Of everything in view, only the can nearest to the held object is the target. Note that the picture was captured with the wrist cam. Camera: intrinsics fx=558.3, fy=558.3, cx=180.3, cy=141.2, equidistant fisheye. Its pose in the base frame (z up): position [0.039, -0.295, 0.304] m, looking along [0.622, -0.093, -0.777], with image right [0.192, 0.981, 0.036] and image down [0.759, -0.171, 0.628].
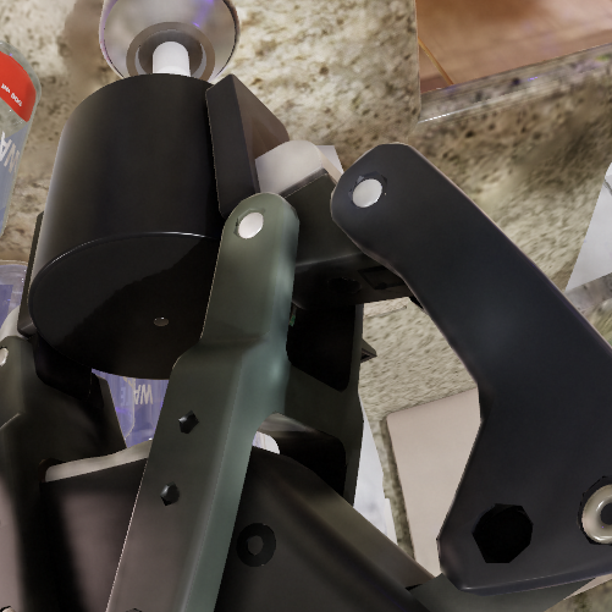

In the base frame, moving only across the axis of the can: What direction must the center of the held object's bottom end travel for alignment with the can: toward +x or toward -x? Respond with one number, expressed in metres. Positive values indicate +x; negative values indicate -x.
0.0050

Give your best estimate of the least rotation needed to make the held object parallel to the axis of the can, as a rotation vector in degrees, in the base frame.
[0, 0, 0]

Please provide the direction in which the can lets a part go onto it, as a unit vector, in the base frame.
[0.00, 0.00, -1.00]

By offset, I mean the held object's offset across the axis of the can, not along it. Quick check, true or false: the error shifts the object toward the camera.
True

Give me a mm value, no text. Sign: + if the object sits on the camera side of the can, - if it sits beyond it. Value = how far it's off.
4.4

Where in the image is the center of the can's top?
x=171, y=84

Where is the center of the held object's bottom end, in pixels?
x=160, y=160

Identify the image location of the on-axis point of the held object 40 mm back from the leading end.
x=161, y=291

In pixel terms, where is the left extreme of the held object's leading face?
x=59, y=162

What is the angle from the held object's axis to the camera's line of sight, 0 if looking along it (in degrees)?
41 degrees

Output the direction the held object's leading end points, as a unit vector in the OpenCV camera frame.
[-0.03, -0.63, 0.78]

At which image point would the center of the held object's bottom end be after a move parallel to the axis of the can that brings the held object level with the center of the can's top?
x=159, y=72

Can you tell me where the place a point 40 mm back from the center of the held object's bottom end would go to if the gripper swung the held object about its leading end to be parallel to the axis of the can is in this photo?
x=163, y=291
